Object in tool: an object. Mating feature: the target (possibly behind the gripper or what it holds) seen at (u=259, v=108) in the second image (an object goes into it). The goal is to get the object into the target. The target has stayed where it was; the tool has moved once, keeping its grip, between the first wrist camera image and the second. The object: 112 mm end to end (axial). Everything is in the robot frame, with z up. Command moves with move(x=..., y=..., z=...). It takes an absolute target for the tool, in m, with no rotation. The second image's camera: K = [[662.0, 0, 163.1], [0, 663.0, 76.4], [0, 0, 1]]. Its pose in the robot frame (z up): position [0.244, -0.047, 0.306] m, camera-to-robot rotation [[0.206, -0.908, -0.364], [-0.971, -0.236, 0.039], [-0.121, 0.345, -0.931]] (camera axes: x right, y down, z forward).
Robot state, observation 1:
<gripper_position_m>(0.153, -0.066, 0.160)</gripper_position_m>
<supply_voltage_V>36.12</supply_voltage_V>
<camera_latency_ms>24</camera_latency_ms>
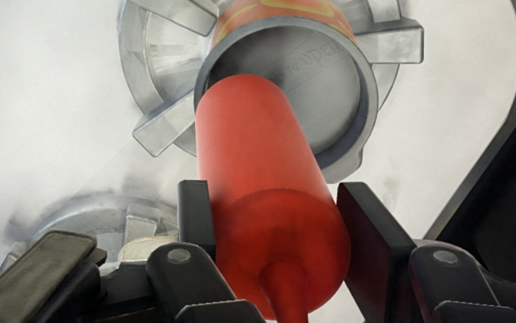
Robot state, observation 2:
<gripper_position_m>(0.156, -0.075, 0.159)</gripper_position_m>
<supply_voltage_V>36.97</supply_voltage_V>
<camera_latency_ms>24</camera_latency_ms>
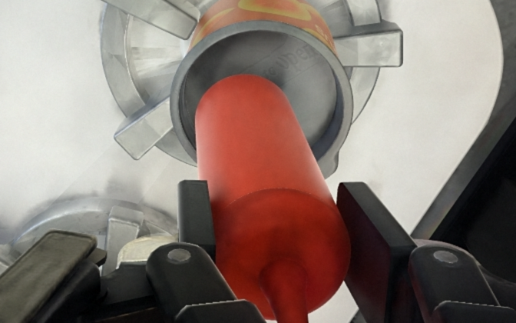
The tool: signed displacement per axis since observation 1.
(0.003, -0.009, -0.001)
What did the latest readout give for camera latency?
24 ms
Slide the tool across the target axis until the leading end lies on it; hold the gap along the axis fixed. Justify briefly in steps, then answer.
Now at (0.156, -0.075, 0.159)
Move by (0.003, -0.005, 0.000)
x: 0.156 + 0.003 = 0.159
y: -0.075 - 0.005 = -0.080
z: 0.159 + 0.000 = 0.159
So: move(x=0.159, y=-0.080, z=0.159)
